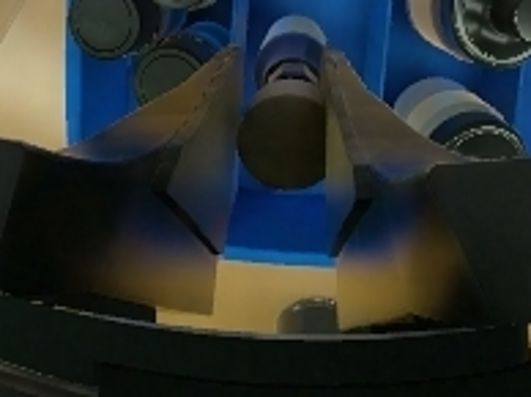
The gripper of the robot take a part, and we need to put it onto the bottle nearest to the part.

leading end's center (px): (290, 123)
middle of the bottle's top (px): (292, 97)
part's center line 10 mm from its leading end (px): (289, 134)
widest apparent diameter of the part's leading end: 93 px
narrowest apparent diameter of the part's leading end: 87 px
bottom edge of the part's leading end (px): (290, 165)
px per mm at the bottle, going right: 2.7
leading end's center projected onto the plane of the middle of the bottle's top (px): (292, 89)
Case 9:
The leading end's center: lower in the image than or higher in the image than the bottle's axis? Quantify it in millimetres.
3.3 mm higher
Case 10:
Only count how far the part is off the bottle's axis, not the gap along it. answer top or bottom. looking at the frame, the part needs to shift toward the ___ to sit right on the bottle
bottom
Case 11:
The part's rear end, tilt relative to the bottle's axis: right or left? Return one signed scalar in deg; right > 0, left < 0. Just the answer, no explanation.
-1
